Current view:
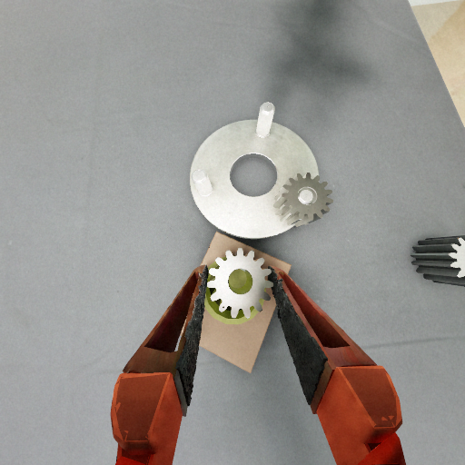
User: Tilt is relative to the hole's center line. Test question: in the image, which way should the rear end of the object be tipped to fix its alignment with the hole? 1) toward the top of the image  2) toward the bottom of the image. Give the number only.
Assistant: 2

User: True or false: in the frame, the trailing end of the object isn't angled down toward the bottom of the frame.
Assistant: True

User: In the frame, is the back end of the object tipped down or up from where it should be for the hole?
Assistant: up

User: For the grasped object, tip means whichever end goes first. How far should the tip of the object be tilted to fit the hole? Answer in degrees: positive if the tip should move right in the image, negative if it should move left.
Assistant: +4°

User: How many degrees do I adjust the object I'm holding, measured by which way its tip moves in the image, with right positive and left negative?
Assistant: 4°

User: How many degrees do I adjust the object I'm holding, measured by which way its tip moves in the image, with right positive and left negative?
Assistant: 4°

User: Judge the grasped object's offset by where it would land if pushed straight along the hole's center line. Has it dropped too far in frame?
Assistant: No

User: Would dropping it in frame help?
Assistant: Yes

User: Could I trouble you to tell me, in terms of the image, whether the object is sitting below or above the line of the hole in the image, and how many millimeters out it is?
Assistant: Above, 9 mm

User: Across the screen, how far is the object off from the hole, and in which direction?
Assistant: 4 mm to the right
